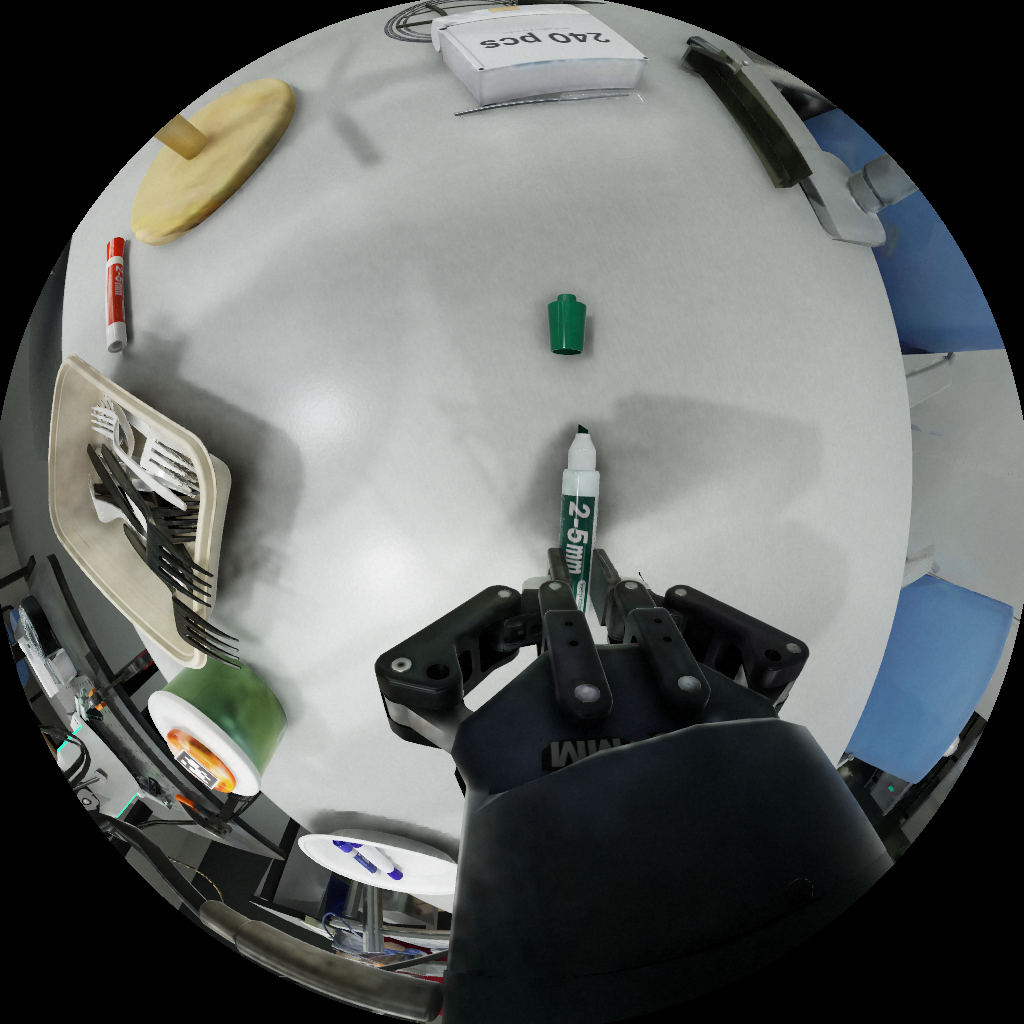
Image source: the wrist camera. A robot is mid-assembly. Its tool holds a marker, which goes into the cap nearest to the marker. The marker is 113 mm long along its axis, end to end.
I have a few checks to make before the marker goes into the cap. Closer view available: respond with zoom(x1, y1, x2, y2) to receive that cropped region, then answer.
zoom(470, 340, 650, 520)
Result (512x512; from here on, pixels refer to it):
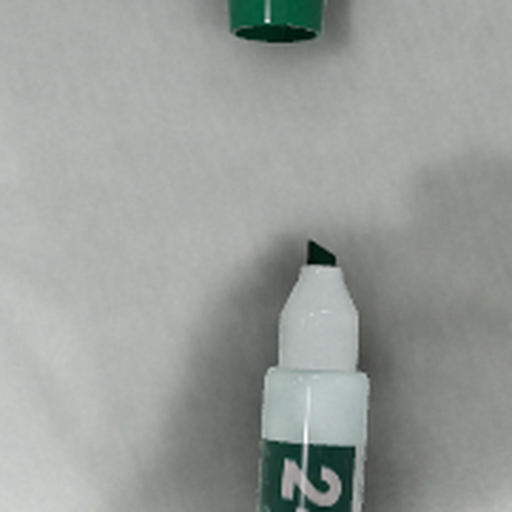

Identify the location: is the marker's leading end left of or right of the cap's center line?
Right

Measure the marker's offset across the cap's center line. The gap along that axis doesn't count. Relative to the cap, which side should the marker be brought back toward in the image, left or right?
Left

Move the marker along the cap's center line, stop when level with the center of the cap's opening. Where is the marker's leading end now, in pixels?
(319, 38)

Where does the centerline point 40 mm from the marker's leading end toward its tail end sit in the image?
(305, 478)

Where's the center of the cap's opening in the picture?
(275, 34)

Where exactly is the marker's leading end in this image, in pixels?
(316, 239)

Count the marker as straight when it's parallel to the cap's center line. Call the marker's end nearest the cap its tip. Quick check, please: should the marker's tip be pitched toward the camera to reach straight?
Yes

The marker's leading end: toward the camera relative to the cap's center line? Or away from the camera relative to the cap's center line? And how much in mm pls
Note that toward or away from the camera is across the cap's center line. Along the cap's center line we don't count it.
Hard to tell from this view: probably between 1.0 mm away and 12.0 mm away. I'd look again from closer, or from another side.

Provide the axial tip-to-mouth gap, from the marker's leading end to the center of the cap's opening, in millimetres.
34.1 mm

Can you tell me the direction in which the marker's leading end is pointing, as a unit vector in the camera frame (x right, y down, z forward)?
[0.04, -0.99, -0.13]

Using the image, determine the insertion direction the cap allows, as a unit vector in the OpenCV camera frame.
[0.01, -0.97, -0.25]
